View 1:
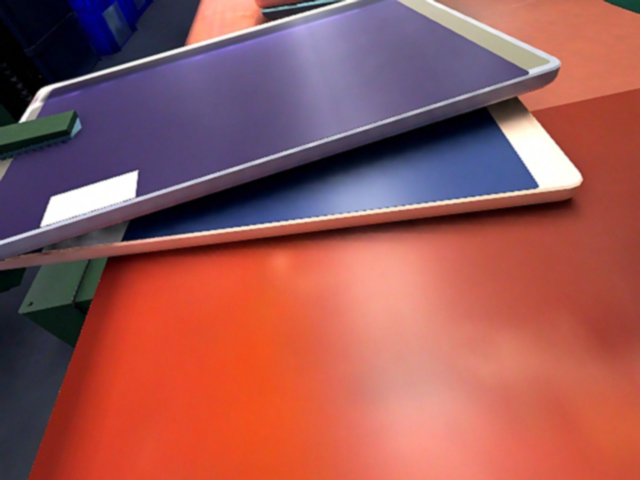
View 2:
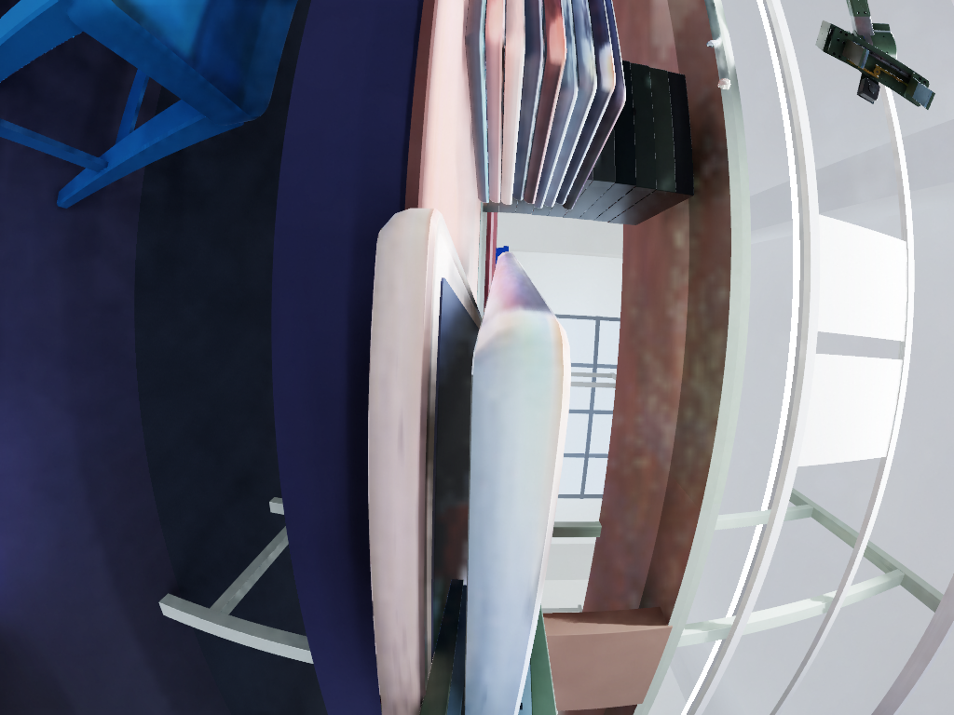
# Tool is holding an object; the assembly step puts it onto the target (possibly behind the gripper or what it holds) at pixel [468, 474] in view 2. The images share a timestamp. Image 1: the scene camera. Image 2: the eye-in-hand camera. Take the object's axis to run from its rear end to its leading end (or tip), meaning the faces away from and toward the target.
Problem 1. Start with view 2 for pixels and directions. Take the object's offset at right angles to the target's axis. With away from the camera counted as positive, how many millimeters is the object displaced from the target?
-11.8 mm

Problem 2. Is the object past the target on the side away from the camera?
No

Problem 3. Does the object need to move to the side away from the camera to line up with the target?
Yes

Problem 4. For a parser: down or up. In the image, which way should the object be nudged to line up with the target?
down

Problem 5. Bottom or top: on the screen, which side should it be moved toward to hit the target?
bottom

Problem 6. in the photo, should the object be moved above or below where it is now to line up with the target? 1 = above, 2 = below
2
